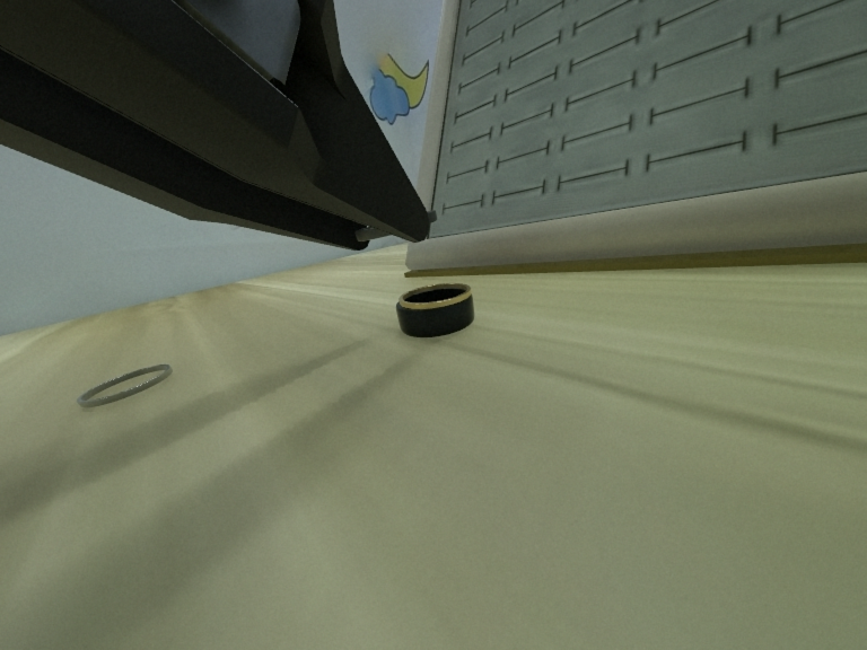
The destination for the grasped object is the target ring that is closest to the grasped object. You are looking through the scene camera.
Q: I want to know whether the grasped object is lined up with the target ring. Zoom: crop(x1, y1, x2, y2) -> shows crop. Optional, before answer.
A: crop(270, 160, 510, 400)
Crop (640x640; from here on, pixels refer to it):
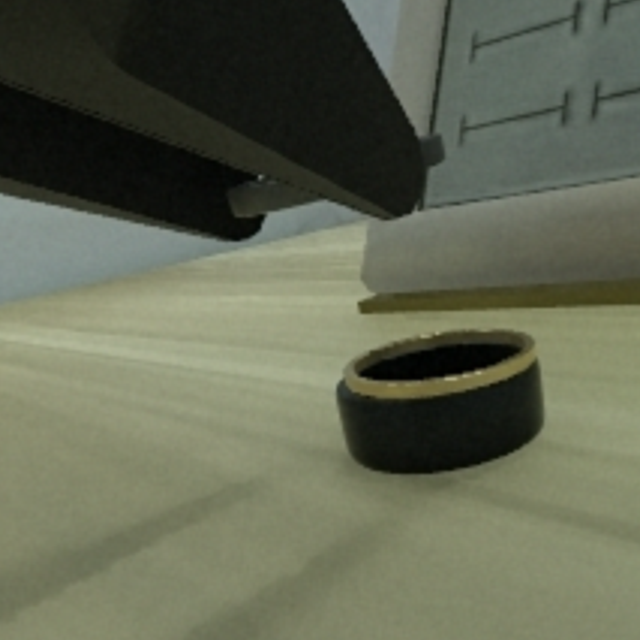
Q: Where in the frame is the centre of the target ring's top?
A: [438, 351]
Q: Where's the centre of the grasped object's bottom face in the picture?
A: [340, 187]
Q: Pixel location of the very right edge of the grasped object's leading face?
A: [446, 158]
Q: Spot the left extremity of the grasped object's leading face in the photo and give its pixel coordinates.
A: [236, 215]
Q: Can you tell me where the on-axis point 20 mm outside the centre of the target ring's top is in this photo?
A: [405, 159]
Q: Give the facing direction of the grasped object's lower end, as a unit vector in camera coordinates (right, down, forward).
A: [0.24, 0.88, 0.41]
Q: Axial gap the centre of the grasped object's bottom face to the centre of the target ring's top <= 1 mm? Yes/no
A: no
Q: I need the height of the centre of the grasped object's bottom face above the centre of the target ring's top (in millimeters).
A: 18.5
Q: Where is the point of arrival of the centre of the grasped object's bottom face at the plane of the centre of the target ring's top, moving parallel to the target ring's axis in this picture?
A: [378, 371]
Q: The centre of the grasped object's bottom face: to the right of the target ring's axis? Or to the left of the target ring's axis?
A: left
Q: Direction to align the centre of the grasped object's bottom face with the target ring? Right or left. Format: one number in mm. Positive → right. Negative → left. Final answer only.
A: 6.8
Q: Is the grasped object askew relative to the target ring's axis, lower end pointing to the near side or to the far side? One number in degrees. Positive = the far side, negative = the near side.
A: 3
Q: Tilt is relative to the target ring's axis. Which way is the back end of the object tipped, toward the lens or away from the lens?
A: Toward the lens
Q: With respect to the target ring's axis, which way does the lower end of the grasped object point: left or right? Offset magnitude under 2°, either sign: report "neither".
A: right
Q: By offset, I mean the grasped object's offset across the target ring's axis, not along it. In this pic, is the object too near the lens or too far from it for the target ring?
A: Too near
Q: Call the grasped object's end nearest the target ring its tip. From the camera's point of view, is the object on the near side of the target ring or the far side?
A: The near side.
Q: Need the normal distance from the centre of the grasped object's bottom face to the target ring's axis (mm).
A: 7.7
